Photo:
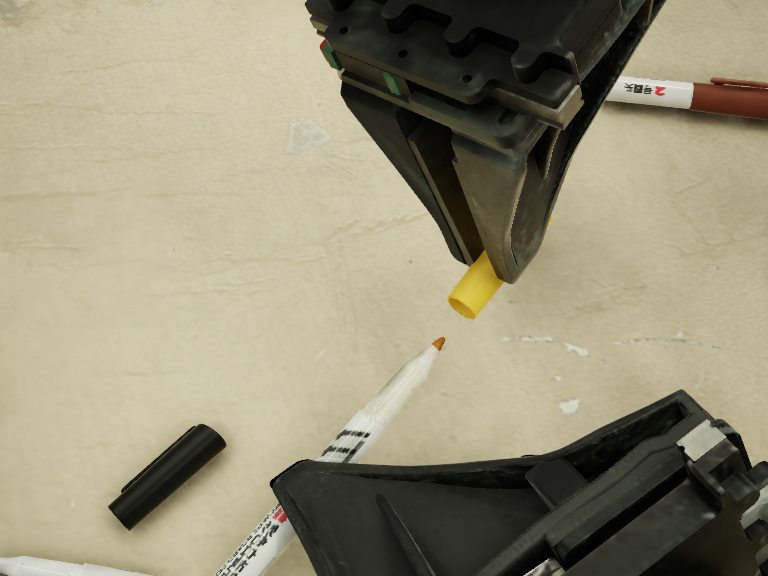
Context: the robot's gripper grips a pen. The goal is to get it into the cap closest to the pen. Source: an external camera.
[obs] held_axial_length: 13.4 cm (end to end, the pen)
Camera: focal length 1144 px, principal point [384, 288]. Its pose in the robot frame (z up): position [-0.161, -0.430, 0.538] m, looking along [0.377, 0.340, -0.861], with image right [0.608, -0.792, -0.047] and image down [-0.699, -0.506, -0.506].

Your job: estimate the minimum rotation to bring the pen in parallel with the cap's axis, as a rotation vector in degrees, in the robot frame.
[0, 1, 4]
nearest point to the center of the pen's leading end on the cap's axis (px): [441, 333]
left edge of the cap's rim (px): [448, 298]
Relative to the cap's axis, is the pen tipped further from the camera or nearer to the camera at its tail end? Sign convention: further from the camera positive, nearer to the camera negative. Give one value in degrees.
2
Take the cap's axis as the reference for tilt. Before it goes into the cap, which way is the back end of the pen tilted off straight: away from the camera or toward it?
The back end is tilted 2° away from the camera.
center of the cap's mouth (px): [461, 308]
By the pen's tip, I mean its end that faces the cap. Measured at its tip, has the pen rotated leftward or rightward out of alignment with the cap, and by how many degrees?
Rightward, 3°
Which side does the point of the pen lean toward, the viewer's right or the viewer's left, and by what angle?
The viewer's right, 3°
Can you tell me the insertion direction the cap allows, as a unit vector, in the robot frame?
[0.99, 0.00, 0.11]
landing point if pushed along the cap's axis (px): [464, 311]
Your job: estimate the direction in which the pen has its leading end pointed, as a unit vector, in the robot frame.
[0.99, -0.06, 0.12]
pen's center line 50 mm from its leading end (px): [336, 462]
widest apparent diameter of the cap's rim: 31 px
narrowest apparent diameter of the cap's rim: 9 px
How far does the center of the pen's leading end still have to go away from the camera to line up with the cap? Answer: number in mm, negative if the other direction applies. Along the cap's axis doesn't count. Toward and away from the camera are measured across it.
-1.2
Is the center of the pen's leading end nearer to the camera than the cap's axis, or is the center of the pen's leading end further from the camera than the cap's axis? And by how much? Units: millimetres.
further, 1.2 mm
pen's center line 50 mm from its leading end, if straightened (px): [343, 468]
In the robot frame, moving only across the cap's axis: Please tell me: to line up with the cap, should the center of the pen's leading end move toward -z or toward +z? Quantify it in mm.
+z, 1.5 mm
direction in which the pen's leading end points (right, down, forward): [0.65, -0.72, 0.25]
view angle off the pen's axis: 76 degrees
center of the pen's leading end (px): [444, 337]
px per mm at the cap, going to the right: 3.3
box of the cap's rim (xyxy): [448, 298, 473, 318]
